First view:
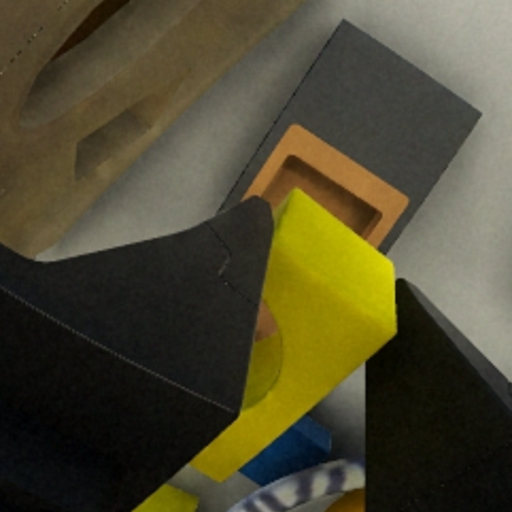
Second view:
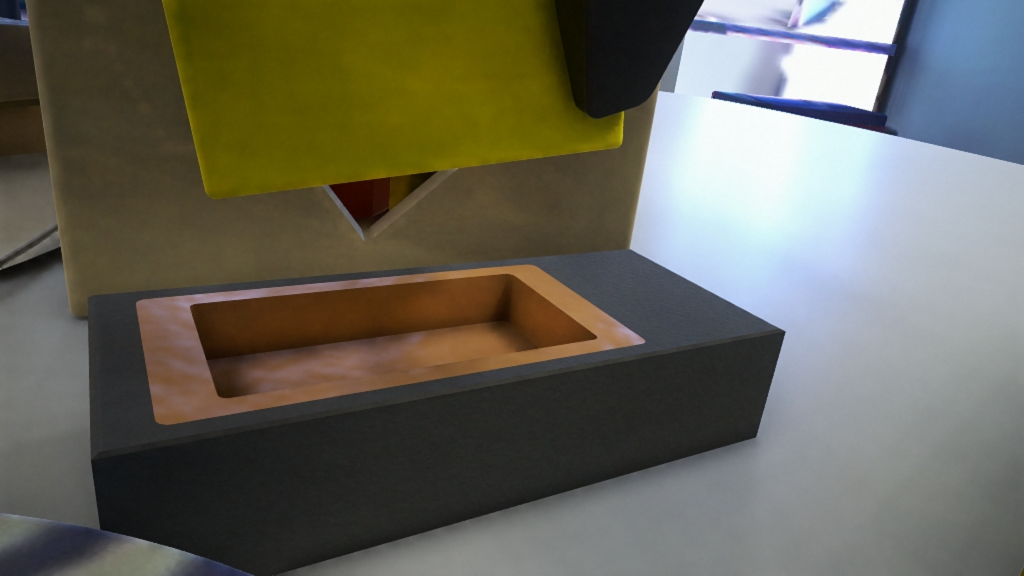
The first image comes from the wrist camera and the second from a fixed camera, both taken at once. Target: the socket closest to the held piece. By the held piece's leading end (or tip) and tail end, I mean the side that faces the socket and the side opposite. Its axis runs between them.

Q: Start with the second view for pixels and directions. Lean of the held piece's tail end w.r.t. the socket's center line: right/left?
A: left
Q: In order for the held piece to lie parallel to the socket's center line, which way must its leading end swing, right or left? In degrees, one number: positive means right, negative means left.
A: -7
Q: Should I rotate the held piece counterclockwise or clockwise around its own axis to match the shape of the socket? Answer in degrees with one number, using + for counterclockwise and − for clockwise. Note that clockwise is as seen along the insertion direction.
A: 6
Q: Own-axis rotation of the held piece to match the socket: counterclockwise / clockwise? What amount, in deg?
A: counterclockwise, 6°
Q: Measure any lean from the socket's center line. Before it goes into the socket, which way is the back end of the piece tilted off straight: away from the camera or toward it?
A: The back end is tilted 6° toward the camera.
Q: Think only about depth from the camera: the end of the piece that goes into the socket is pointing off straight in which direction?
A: Away from the camera
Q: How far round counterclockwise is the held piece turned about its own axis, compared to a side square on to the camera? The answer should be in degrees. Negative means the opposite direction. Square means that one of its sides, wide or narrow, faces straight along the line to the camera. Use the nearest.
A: 14
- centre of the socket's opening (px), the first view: (278, 270)
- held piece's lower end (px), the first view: (266, 310)
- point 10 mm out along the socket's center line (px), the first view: (274, 281)
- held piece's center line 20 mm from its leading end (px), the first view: (252, 357)
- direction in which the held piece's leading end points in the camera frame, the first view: [0.09, -0.28, 0.96]
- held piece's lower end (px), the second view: (409, 144)
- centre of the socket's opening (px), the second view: (399, 321)
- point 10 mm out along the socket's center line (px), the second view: (401, 268)
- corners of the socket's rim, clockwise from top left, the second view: (188, 304), (511, 273), (600, 338), (218, 400)
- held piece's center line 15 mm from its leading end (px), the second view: (402, 44)
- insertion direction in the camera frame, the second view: [-0.11, 0.92, 0.37]
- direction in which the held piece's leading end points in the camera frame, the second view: [0.00, 0.88, 0.48]
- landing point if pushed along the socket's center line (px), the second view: (399, 322)
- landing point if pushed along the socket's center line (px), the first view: (278, 270)
